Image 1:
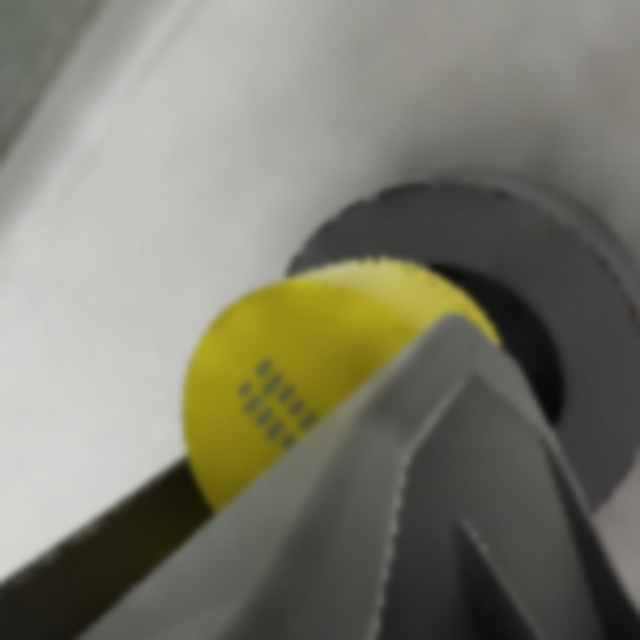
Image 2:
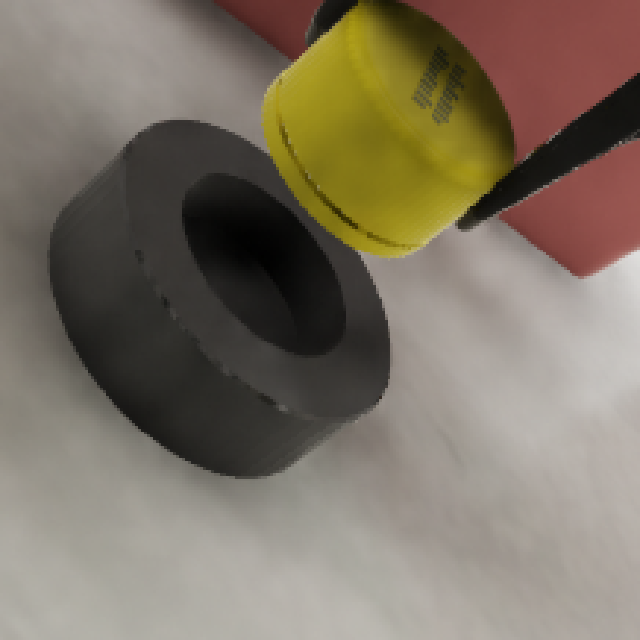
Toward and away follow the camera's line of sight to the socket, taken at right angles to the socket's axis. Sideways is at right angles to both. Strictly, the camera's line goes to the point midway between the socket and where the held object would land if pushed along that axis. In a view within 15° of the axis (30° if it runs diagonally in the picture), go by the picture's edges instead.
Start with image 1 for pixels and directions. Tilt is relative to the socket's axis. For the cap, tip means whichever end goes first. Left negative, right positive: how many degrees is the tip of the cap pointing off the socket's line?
4.0°
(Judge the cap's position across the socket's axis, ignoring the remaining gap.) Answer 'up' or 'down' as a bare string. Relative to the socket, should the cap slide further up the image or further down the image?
down
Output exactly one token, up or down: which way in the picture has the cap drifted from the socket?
up
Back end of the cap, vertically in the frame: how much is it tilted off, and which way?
5.5°, up
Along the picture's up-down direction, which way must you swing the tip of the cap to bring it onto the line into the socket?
Upward
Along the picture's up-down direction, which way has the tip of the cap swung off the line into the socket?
Downward
